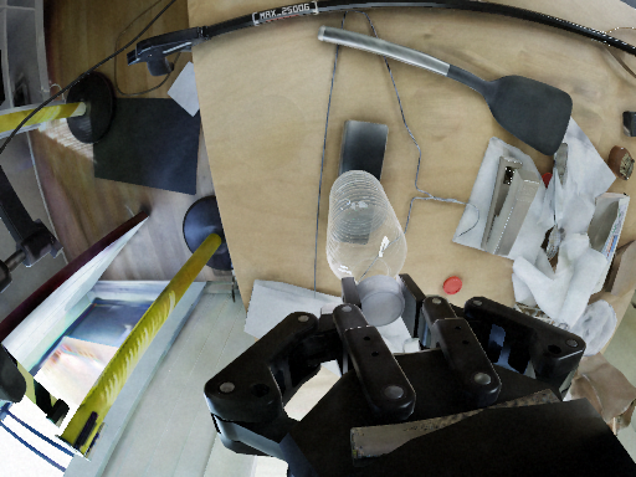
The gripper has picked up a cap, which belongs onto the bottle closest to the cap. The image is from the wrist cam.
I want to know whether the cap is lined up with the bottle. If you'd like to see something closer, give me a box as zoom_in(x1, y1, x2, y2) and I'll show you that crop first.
zoom_in(280, 240, 420, 380)
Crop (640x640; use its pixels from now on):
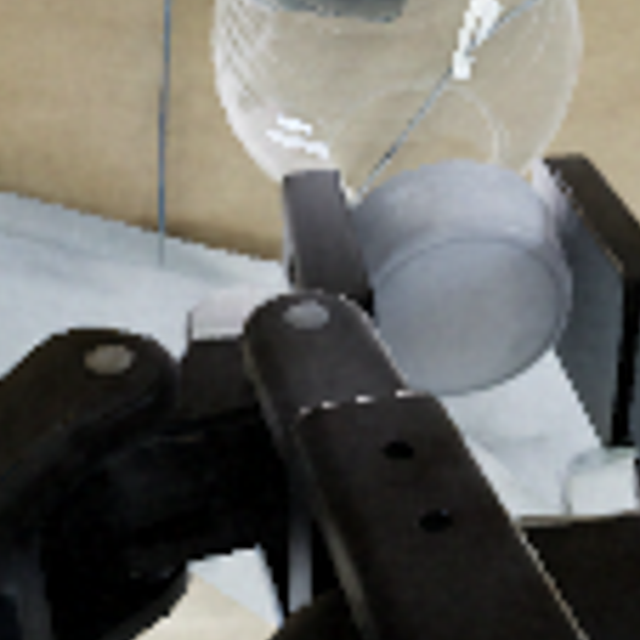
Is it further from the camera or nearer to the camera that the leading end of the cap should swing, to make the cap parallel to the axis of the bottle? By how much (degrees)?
Further, 2.0°
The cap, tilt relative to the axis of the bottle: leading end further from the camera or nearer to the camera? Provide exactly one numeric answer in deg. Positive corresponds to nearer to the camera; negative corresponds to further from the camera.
2.0
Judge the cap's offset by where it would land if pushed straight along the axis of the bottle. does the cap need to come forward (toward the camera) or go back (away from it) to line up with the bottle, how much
back, 7.1 mm
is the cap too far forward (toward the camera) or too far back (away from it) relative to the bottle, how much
too far forward, 7.1 mm
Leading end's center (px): [443, 255]
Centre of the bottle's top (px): [416, 166]
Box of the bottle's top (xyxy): [322, 84, 510, 243]
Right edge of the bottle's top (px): [510, 149]
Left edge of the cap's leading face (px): [330, 280]
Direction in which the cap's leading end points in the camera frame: [-0.01, -0.45, 0.89]
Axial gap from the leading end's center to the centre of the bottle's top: 31.7 mm
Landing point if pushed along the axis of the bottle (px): [420, 122]
